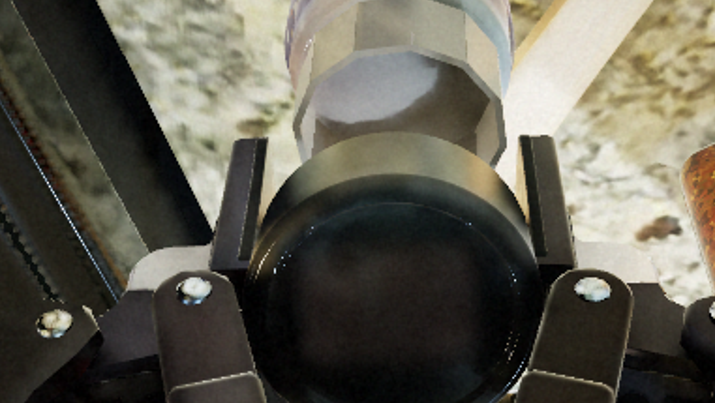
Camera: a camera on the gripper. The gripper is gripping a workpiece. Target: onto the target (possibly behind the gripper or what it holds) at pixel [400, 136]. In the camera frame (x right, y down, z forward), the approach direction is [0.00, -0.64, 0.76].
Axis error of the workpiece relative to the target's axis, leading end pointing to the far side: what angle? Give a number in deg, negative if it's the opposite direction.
17
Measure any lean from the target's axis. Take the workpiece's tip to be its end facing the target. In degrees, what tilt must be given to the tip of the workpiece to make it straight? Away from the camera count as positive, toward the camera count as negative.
-17°
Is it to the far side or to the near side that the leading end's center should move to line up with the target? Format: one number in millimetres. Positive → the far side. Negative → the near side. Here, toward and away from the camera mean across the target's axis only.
-2.3
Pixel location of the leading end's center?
x=397, y=257
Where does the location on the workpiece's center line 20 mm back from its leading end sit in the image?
x=395, y=314
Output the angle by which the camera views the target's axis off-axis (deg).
36°
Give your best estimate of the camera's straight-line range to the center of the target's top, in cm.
21.9 cm
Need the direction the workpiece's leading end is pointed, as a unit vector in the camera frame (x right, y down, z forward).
[0.00, -0.40, 0.92]
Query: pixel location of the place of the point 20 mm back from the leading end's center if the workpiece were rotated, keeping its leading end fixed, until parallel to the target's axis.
x=395, y=345
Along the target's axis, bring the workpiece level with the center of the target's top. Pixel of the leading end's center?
x=399, y=146
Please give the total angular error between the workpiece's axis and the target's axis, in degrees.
17°
